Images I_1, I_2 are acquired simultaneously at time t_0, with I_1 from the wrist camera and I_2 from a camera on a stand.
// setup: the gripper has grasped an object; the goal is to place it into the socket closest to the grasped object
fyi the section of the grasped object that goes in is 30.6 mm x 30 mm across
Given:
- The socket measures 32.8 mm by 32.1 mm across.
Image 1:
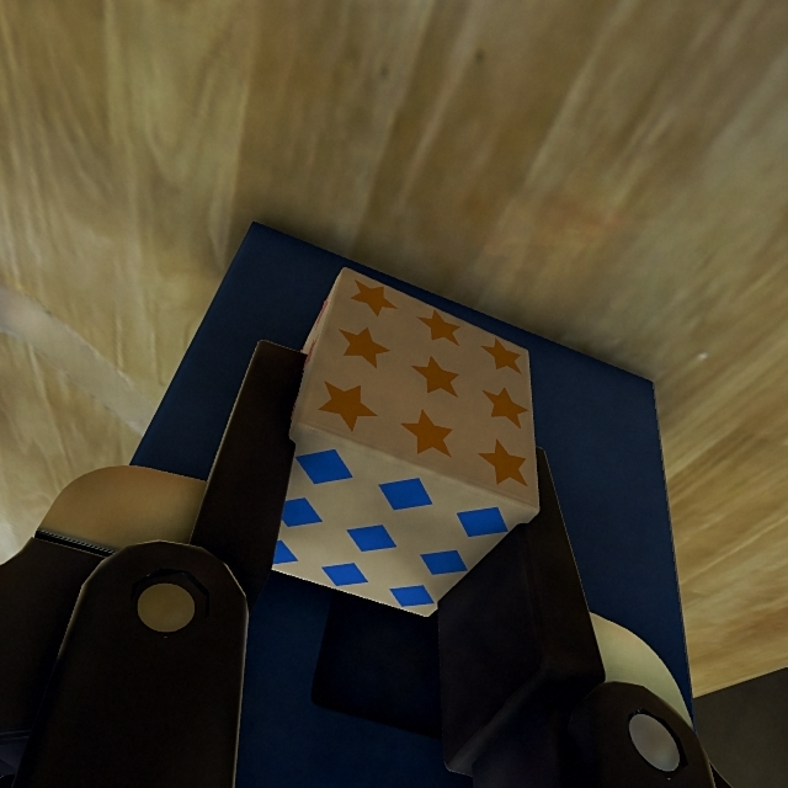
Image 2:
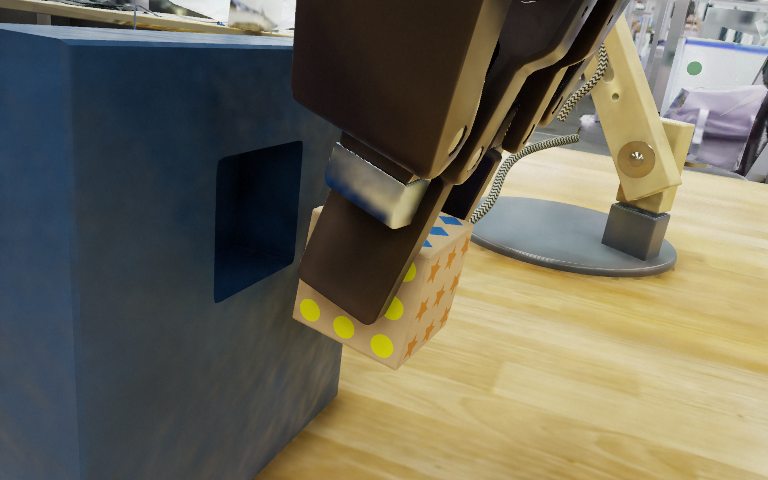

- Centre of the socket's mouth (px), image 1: (429, 623)
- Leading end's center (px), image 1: (345, 505)
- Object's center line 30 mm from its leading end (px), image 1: (435, 381)
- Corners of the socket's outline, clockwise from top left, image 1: (353, 505), (523, 562), (516, 760), (307, 703)
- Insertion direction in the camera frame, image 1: [-0.35, 0.56, 0.75]
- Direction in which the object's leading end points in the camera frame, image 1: [-0.42, 0.63, 0.65]
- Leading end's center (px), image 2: (332, 247)
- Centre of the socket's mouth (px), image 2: (260, 217)
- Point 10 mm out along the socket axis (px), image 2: (298, 227)
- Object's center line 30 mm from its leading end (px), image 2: (436, 294)
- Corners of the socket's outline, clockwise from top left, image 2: (217, 158), (303, 139), (294, 262), (212, 306)
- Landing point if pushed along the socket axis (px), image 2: (301, 239)
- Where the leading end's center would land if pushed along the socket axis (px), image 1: (329, 528)

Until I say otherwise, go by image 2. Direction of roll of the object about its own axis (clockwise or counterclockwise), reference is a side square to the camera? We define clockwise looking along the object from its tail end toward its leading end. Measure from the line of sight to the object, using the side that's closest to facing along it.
Counterclockwise

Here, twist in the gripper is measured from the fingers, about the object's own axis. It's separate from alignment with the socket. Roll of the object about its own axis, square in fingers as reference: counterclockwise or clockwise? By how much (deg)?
Counterclockwise, 0.2 degrees

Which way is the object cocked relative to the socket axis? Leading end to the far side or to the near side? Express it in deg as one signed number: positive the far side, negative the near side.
0.7

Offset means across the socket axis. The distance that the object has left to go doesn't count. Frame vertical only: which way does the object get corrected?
Toward the top

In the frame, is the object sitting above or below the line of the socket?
Below

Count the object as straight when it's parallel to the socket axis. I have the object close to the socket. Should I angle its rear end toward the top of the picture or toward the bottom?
Top

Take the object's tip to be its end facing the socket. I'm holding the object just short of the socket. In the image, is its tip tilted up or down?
Up

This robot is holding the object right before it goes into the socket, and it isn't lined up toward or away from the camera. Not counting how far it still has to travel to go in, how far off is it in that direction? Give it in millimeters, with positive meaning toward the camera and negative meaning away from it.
-21.9 mm

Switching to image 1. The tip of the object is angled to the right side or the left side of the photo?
It is angled to the left side.

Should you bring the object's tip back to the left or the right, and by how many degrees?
The right, 5.0°
